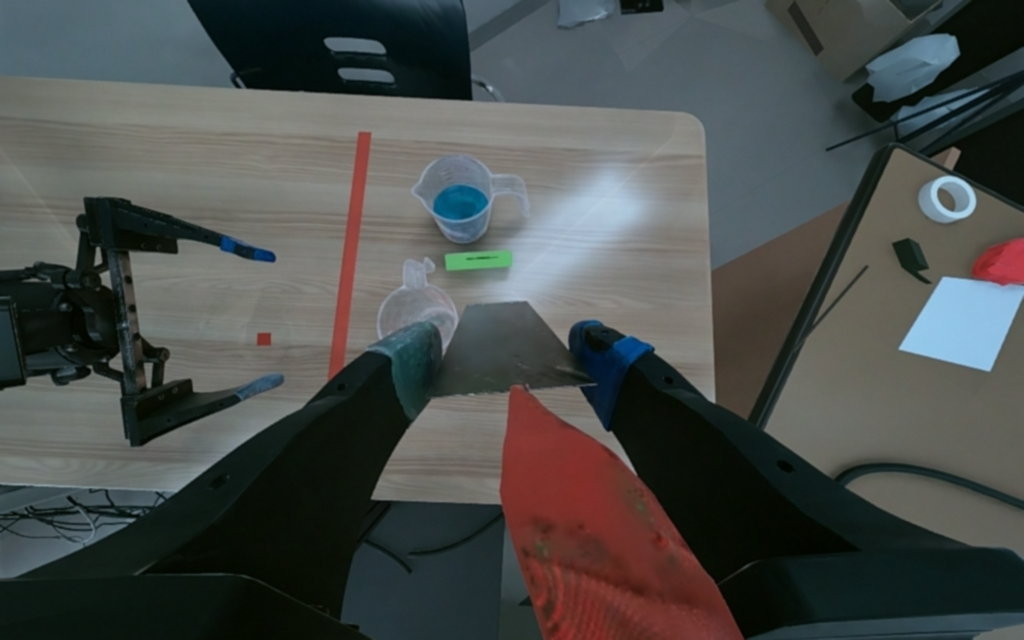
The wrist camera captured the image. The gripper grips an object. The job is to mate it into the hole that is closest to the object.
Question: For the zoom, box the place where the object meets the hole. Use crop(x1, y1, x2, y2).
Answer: crop(390, 220, 650, 480)
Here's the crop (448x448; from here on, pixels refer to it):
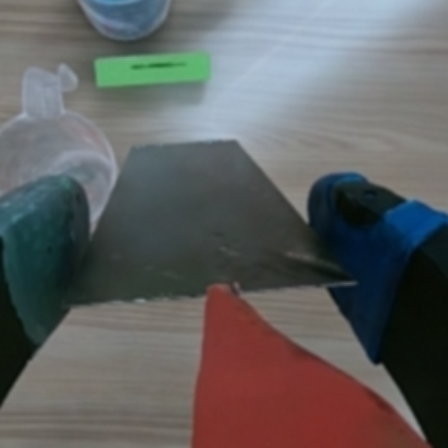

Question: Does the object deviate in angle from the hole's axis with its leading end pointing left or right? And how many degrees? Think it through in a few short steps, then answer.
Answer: Leading end at (183, 143)
50 mm back along its center line: (191, 165)
If it were straight, that would be at (192, 176)
The difference has a component of 1.4 px left
At about 3.03 px/mm, that's 1.4 / 3.03 = 0.5 mm
Its rear end leans asin(0.5 / 50) = 1° that way, so its leading end points right
=> 1 deg right

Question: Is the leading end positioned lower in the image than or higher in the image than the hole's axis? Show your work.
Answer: Leading end at (183, 143), hole at (159, 65)
Gap along the axis ≈ 216.1 mm
Pushed straight in, it lands at (167, 84)
Its miss has a component of 18.9 px down in the image
Scale that way ≈ 1.27 px/mm
Offset = 18.9 / 1.27 = 14.9 mm
=> lower

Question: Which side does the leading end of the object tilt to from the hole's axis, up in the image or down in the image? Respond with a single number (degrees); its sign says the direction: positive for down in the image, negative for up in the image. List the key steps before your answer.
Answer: Leading end at (183, 143)
50 mm back along its center line: (191, 165)
If it were straight, that would be at (192, 176)
The difference has a component of 11.4 px up in the image
At about 2.92 px/mm, that's 11.4 / 2.92 = 3.9 mm
Its rear end leans asin(3.9 / 50) = 4° that way, so its leading end points down in the image
=> 4

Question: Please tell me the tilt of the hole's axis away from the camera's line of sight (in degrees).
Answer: 5

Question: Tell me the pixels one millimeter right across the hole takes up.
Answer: 1.3
